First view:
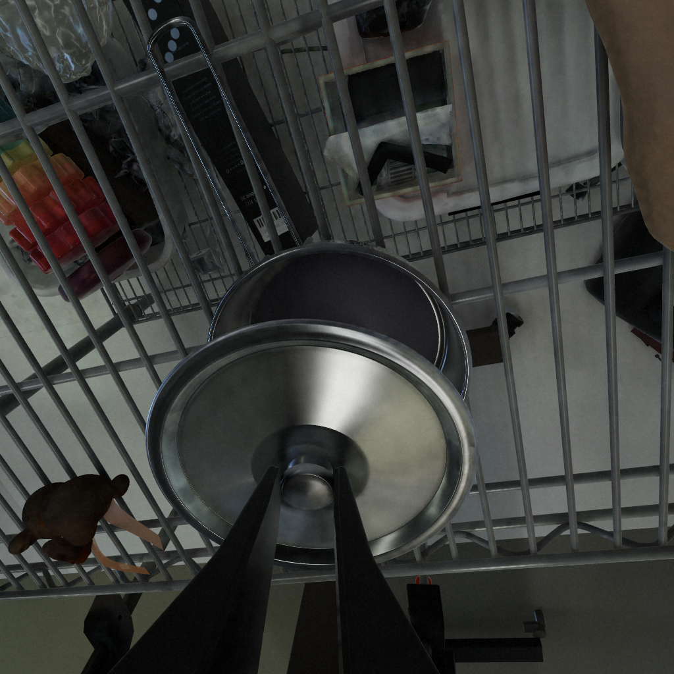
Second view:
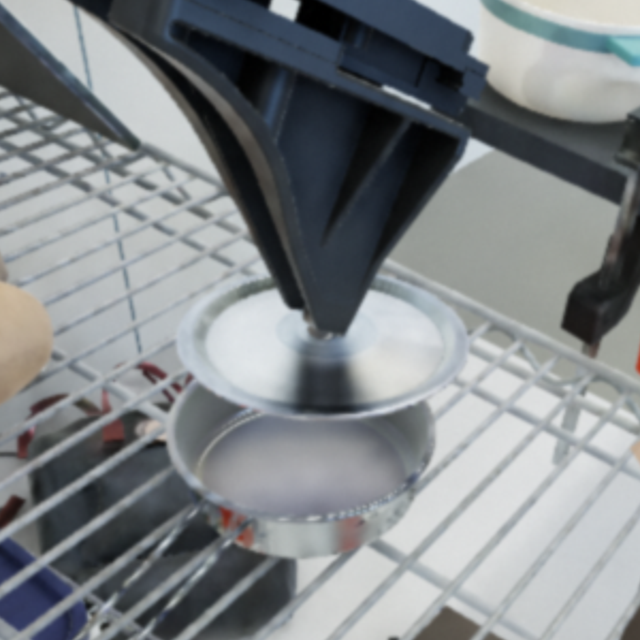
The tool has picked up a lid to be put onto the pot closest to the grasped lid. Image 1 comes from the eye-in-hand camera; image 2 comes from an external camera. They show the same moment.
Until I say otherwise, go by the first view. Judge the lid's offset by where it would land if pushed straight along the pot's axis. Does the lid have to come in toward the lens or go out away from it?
in

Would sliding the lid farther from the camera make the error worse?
Yes

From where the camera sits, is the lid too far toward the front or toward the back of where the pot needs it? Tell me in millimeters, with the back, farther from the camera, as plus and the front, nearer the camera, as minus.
+8.7 mm

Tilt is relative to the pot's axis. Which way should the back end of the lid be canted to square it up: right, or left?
It should be canted left.

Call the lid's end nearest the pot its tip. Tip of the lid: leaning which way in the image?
Left
